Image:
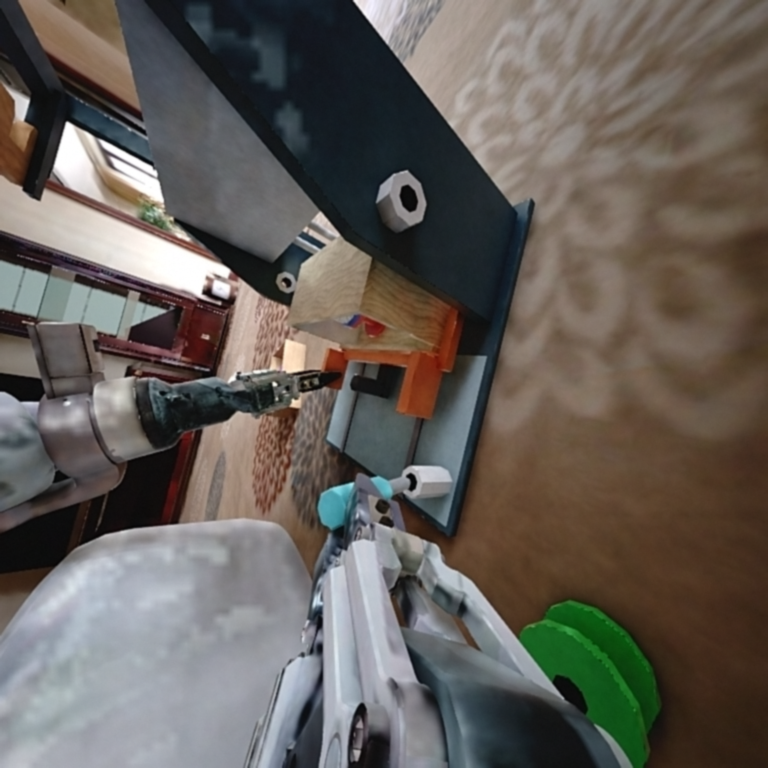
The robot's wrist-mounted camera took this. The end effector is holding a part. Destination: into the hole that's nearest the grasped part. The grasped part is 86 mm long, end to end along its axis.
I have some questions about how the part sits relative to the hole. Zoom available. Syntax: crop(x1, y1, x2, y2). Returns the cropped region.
crop(350, 430, 450, 530)
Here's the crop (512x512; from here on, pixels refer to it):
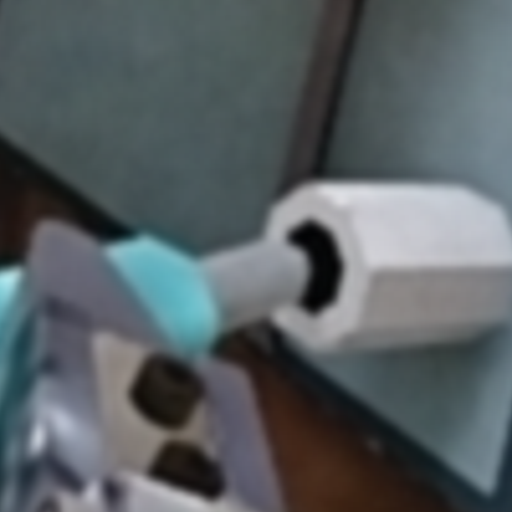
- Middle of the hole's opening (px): [311, 266]
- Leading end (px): [294, 267]
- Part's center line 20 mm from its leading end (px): [231, 289]
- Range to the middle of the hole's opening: 21.3 cm
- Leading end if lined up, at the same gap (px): [286, 267]
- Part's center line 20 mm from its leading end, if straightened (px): [189, 270]
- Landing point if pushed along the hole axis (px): [319, 267]

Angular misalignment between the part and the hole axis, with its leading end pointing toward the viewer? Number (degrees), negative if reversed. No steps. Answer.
-20.6

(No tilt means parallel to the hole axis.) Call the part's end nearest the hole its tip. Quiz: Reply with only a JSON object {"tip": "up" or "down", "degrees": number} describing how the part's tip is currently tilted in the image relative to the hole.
{"tip": "up", "degrees": 7.3}

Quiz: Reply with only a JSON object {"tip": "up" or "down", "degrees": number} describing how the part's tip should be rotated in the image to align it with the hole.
{"tip": "down", "degrees": 7.3}

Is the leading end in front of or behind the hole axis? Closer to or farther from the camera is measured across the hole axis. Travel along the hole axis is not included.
In front
